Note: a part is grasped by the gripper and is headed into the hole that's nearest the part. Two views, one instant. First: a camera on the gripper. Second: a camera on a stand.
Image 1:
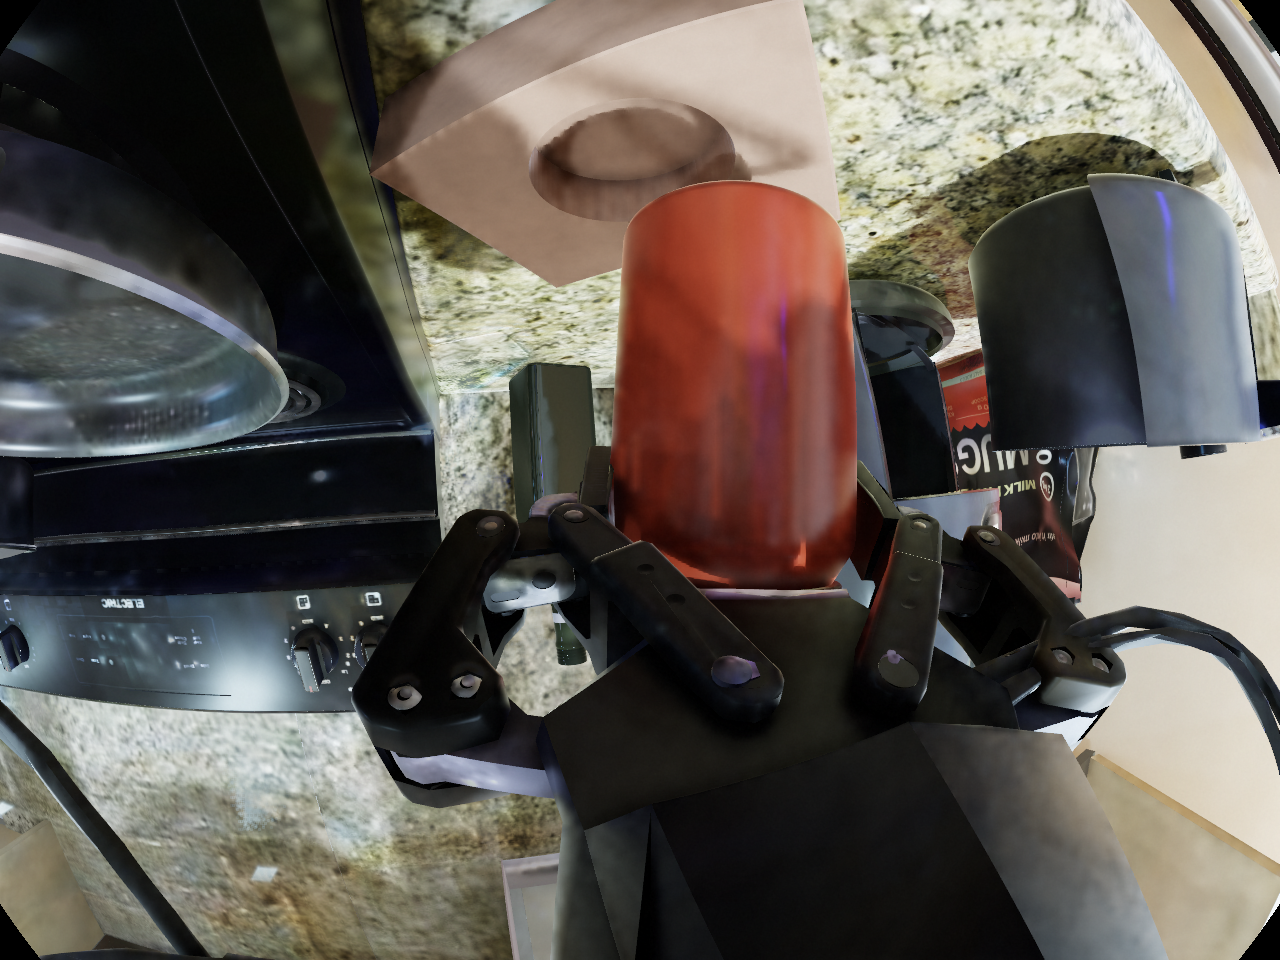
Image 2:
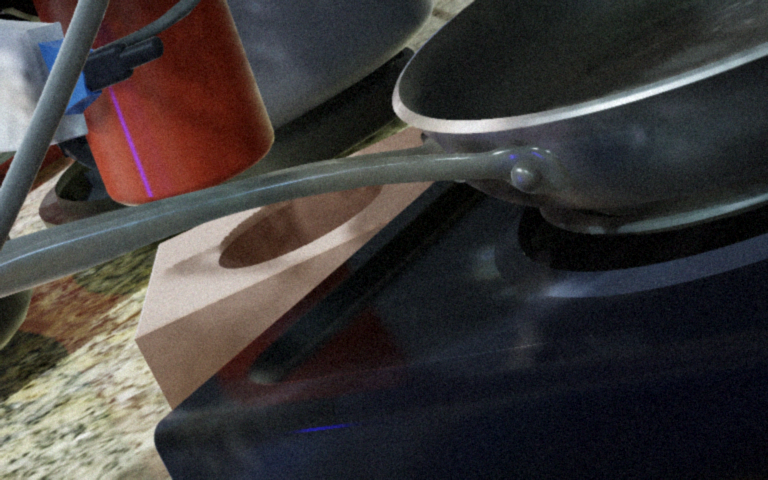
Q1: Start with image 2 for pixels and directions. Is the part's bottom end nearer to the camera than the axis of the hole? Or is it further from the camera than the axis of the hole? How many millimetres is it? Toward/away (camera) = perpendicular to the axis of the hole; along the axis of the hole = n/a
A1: further, 10.5 mm
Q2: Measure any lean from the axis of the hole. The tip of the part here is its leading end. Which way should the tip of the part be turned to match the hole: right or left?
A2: Right
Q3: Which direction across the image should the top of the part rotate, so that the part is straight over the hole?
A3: Left
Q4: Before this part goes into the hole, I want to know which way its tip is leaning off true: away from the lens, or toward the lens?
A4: Away from the lens
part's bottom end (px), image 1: (734, 238)
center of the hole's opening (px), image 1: (632, 168)
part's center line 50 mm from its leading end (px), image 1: (735, 382)
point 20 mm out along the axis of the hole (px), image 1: (637, 211)
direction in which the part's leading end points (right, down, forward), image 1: [0.04, -1.00, 0.08]
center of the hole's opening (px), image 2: (300, 222)
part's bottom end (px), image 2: (194, 171)
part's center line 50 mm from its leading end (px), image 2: (152, 58)
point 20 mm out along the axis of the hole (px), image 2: (278, 179)
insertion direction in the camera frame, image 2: [0.43, 0.86, 0.26]
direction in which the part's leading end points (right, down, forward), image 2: [0.31, 0.89, 0.32]
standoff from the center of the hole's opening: 36.7 mm
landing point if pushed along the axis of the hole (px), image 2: (234, 249)
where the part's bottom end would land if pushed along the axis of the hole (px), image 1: (717, 154)
